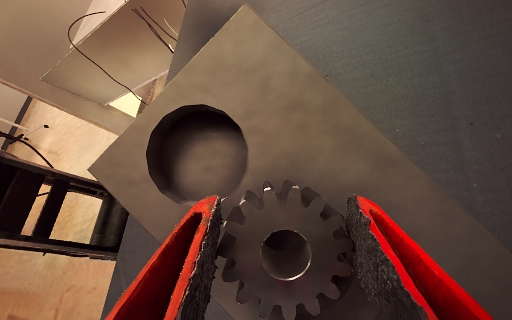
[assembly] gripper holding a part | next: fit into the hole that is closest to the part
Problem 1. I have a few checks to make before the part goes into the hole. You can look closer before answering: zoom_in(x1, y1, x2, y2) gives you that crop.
zoom_in(100, 40, 380, 320)
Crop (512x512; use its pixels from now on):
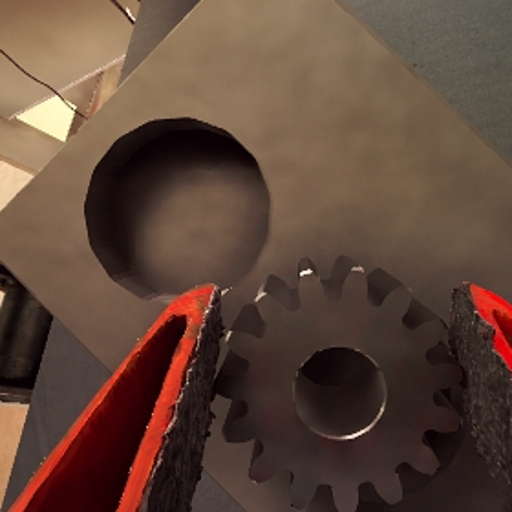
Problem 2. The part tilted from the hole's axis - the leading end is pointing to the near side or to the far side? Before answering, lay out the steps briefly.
If it were straight, the part would be seen about 14° from end-on
It's seen about 16° from end-on
Its back end leans 16 - 14 = 2° to the far side, so its leading end points to the near side
Final answer: near side
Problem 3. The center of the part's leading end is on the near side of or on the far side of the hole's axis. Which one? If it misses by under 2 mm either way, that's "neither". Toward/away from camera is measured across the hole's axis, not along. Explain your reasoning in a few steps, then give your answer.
Leading end at [329, 351], hole at [370, 404]
Gap along the axis ≈ 13.3 mm
Pushed straight in, it lands at [327, 337]
Its miss has a component of 74.9 px to the near side
Scale that way ≈ 4.14 px/mm
Offset = 74.9 / 4.14 = 18.1 mm
Final answer: near side
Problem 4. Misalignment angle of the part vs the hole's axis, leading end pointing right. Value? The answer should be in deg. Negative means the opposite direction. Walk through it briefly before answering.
Leading end at [329, 351]
20 mm back along its center line: [336, 382]
If it were straight, that would be at [333, 379]
The difference has a component of 3.1 px right
At about 5.62 px/mm, that's 3.1 / 5.62 = 0.6 mm
Its back end leans asin(0.6 / 20) = 2° that way, so its leading end points left
Final answer: -2
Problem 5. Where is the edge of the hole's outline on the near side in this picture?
[347, 309]
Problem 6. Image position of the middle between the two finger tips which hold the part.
[332, 326]
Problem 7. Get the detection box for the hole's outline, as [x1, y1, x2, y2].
[275, 309, 468, 501]
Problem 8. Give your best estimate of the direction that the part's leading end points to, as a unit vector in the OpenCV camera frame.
[0.02, -0.01, 1.00]
